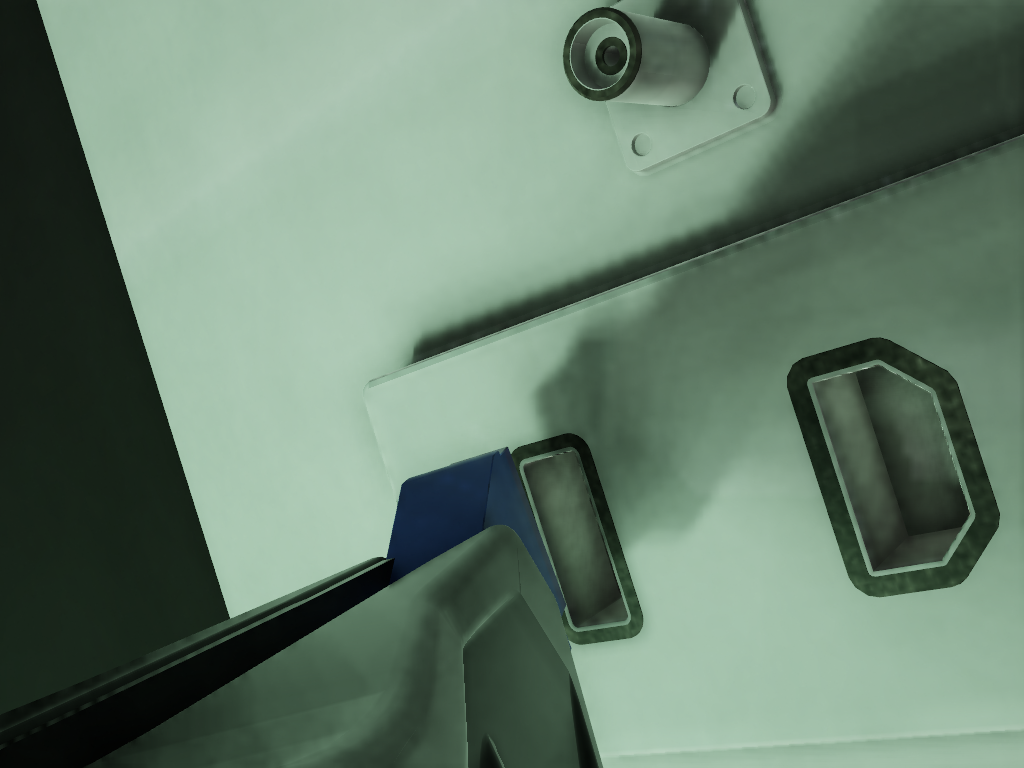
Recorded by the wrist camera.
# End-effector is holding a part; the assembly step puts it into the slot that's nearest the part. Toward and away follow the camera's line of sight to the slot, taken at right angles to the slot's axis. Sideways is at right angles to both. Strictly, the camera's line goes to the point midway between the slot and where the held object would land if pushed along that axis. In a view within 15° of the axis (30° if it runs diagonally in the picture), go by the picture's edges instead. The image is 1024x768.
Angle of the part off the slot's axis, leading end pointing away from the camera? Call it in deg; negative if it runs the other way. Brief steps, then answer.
Leading end at (508, 534)
10 mm back along its center line: (488, 565)
If it were straight, that would be at (450, 562)
The difference has a component of 27.0 px towards the camera
At about 7.59 px/mm, that's 27.0 / 7.59 = 3.6 mm
Its tail end leans asin(3.6 / 10) = 21° that way, so its leading end points away from the camera
=> 21

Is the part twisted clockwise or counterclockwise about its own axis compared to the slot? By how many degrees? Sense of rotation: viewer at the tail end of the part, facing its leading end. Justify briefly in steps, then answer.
Across its leading end, its midline runs from (478, 454) to (537, 613)
Matched to the slot, that would run from (477, 455) to (538, 613)
So it's rolled about 1° clockwise
=> Clockwise, 1 degree

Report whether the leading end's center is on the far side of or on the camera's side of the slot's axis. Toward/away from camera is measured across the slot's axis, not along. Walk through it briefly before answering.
Leading end at (508, 534), slot at (573, 540)
Gap along the axis ≈ 8.5 mm
Pushed straight in, it lands at (552, 513)
Its miss has a component of 7.1 px away from the camera
Scale that way ≈ 7.12 px/mm
Offset = 7.1 / 7.12 = 1.0 mm
=> Far side

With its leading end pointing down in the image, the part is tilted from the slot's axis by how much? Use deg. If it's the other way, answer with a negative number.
-11
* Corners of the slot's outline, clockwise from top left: (522, 465), (572, 451), (625, 617), (574, 626)
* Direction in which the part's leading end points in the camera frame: [0.20, -0.16, 0.97]
